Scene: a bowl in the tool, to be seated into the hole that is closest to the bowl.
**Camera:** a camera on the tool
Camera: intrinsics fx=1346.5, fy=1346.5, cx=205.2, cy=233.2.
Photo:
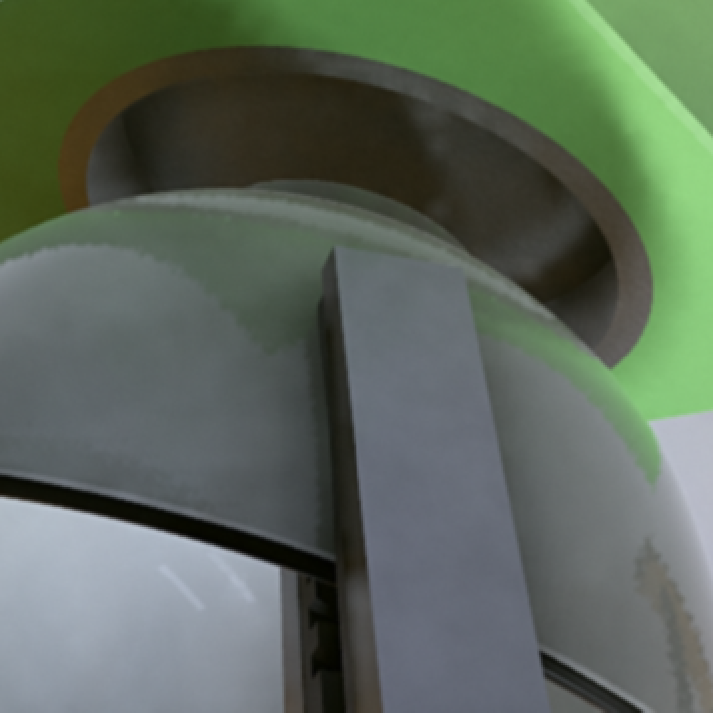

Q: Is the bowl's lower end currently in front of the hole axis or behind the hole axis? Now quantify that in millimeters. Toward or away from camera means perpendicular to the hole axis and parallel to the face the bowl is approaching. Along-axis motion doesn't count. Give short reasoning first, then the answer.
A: Leading end at [340, 268], hole at [339, 257]
Gap along the axis ≈ 1.7 mm
Pushed straight in, it lands at [343, 258]
Its miss has a component of 0.4 px away from the viewer
Scale that way ≈ 3.89 px/mm
Offset = 0.4 / 3.89 = 0.1 mm
Answer: Behind, 0.1 mm
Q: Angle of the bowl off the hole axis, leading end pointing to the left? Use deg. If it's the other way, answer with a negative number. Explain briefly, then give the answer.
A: Leading end at [340, 268]
50 mm back along its center line: [239, 609]
If it were straight, that would be at [238, 608]
The difference has a component of 2.0 px to the right
At about 8.45 px/mm, that's 2.0 / 8.45 = 0.2 mm
Its rear end leans asin(0.2 / 50) = 0° that way
Answer: 0
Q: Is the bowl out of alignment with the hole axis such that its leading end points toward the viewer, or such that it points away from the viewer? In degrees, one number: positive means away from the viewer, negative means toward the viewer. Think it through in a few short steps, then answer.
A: If it were straight, the bowl would be seen about 58° from end-on
It's seen about 58° from end-on
Its rear end leans 58 - 58 = 0°
Answer: 0
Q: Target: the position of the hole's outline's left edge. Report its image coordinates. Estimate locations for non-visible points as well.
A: [86, 180]
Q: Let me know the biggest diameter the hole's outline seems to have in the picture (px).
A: 548 px
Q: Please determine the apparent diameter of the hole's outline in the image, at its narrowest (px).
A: 298 px
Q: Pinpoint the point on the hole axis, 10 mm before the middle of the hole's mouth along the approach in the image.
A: [321, 316]
